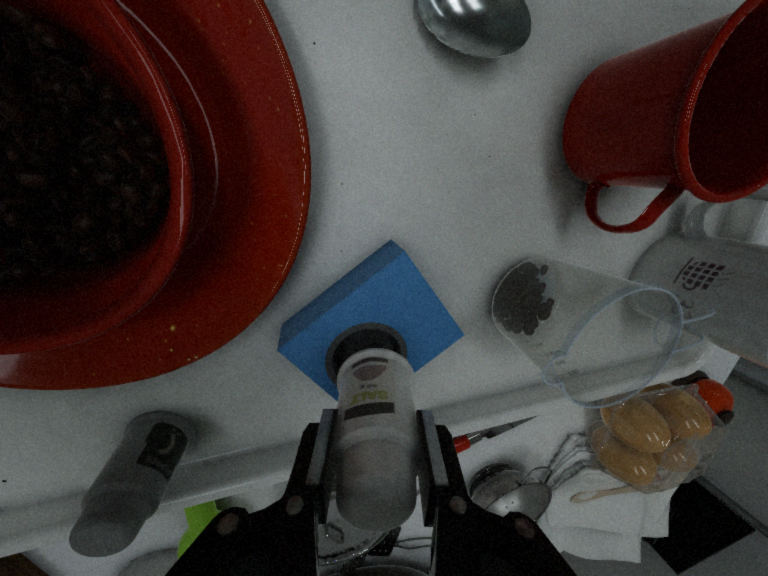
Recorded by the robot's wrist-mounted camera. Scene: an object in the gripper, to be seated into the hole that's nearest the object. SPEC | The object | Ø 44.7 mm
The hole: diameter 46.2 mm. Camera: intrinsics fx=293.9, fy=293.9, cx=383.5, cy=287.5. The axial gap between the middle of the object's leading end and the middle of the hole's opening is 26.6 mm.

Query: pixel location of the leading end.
(376, 380)
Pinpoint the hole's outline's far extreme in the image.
(375, 385)
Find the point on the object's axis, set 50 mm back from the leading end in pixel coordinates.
(376, 458)
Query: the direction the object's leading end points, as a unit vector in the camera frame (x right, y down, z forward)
[-0.03, -0.36, 0.93]
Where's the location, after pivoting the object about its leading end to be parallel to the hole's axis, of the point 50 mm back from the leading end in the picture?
(400, 456)
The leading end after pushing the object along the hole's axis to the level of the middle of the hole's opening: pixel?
(367, 354)
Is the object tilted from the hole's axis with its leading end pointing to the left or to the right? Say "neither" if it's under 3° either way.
Right
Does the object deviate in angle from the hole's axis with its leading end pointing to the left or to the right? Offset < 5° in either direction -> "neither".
Right
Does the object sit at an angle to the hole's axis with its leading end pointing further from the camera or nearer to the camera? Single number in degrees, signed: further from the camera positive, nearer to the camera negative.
3
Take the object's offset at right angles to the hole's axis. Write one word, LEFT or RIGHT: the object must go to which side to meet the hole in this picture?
LEFT
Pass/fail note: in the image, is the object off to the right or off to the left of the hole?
Off to the right
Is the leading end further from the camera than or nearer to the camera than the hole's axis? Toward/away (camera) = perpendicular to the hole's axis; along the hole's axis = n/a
Nearer
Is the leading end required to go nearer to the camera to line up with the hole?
No
